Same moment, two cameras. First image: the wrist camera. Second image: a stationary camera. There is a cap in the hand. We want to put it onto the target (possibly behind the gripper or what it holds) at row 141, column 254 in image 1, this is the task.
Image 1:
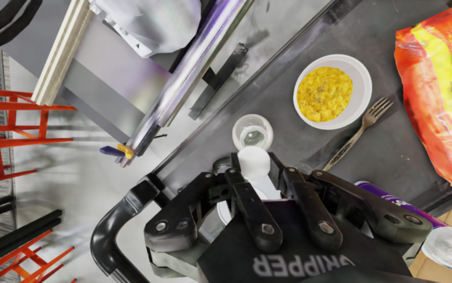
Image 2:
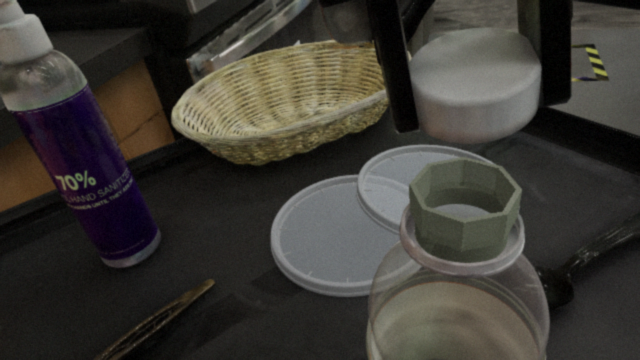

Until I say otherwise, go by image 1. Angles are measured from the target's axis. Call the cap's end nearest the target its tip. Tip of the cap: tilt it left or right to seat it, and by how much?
Right by 7°
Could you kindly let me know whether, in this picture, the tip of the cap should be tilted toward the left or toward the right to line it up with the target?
The tip should be tilted toward the right.
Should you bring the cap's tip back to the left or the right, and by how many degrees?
The right, 7°
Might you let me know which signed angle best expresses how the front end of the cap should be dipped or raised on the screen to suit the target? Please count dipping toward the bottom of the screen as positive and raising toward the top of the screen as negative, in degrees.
-11°
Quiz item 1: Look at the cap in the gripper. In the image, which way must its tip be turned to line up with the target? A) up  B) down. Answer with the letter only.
A
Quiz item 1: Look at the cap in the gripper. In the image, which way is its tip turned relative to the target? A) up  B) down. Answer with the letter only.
B
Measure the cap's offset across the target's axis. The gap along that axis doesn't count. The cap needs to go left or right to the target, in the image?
Right
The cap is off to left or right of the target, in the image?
Left
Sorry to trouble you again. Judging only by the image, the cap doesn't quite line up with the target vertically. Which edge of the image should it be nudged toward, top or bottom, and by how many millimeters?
Top, 19.4 mm
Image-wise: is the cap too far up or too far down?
Too far down
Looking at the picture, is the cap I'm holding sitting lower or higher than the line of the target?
lower
